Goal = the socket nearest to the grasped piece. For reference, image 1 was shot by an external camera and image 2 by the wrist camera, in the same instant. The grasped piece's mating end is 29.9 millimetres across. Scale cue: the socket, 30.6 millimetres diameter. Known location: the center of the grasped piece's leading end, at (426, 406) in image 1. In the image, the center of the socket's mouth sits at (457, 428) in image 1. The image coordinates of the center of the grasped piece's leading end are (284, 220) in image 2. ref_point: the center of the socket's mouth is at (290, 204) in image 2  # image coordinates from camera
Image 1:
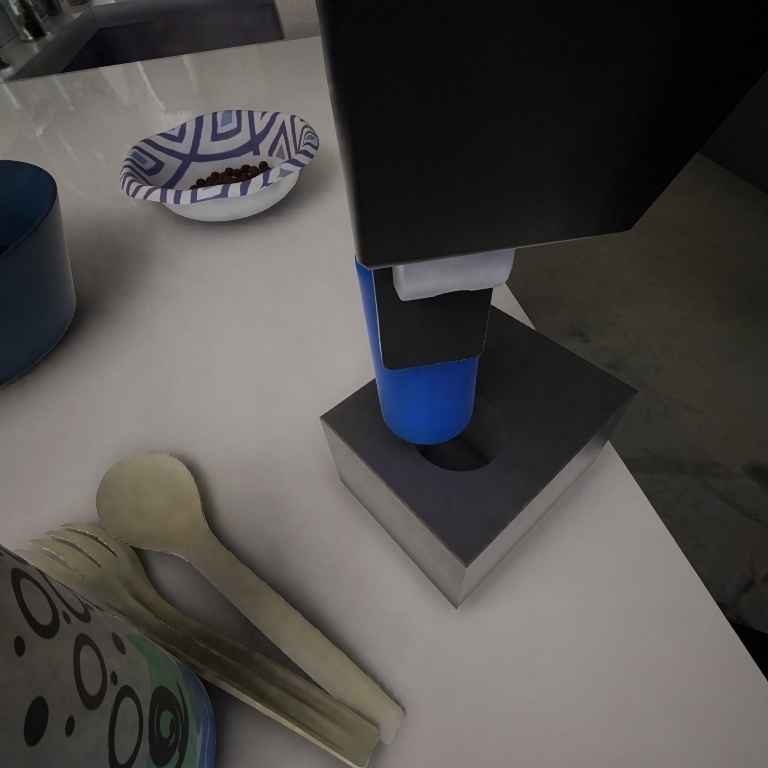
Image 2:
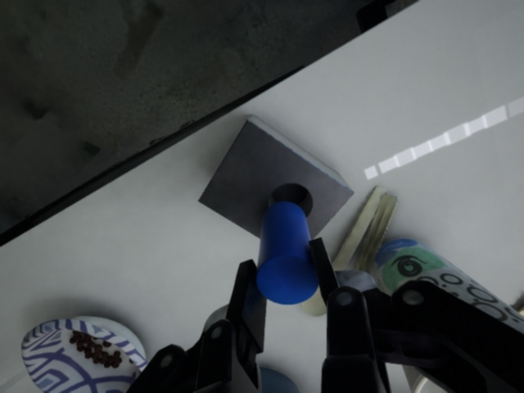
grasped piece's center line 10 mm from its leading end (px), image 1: (425, 387)
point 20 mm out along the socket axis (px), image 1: (461, 390)
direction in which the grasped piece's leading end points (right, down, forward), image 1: [0.10, 0.63, 0.77]
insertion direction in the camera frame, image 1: [0.07, 0.63, 0.77]
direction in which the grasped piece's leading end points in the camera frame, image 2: [0.06, -0.39, 0.92]
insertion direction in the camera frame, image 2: [0.07, -0.37, 0.93]
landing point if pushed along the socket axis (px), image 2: (284, 218)
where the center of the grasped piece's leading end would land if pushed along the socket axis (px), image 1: (426, 412)

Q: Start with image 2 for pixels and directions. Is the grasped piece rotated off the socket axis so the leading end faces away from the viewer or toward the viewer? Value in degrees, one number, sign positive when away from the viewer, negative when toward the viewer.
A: -1

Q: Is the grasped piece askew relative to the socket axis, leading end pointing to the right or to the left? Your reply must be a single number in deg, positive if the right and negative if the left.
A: 0

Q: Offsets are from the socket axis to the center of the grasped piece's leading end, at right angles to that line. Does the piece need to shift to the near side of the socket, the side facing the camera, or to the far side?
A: near
